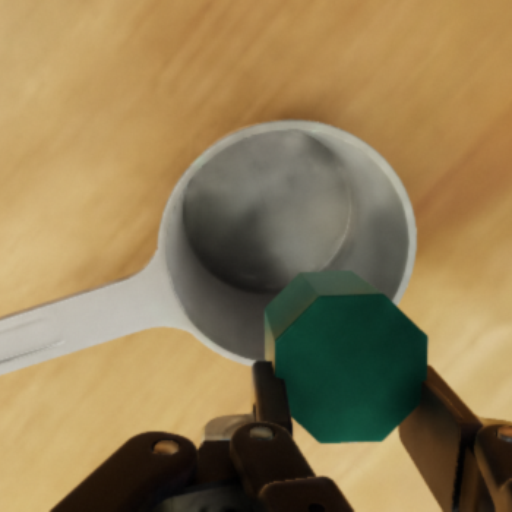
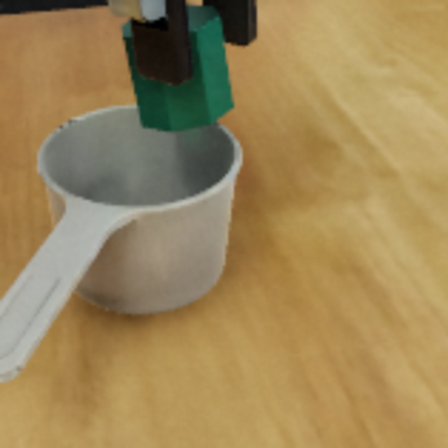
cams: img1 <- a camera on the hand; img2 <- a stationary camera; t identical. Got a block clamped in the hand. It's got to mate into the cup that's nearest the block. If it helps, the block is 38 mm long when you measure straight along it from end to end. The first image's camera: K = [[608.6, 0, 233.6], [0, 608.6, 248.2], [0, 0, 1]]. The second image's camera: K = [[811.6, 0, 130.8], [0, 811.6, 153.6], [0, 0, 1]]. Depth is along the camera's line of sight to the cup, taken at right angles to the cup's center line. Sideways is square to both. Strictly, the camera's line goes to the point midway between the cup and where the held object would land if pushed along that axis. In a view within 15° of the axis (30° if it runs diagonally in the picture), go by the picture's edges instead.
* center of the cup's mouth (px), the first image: (288, 252)
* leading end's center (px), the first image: (325, 331)
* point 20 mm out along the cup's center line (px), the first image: (298, 272)
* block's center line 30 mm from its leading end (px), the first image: (345, 360)
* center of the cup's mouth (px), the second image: (138, 151)
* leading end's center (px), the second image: (185, 110)
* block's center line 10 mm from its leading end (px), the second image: (181, 87)
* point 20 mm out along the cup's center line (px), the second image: (137, 110)
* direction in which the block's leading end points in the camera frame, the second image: [0.19, 0.88, 0.43]
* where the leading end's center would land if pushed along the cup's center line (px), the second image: (185, 157)
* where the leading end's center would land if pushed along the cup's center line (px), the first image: (312, 304)

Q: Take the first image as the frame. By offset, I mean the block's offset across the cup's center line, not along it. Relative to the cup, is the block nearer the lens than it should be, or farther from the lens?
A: Farther

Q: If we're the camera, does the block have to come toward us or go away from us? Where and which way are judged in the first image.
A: toward us

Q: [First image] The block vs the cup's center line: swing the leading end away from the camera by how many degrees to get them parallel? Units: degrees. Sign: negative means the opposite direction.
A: -10

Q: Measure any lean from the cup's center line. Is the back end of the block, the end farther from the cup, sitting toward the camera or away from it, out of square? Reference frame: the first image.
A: Toward the camera
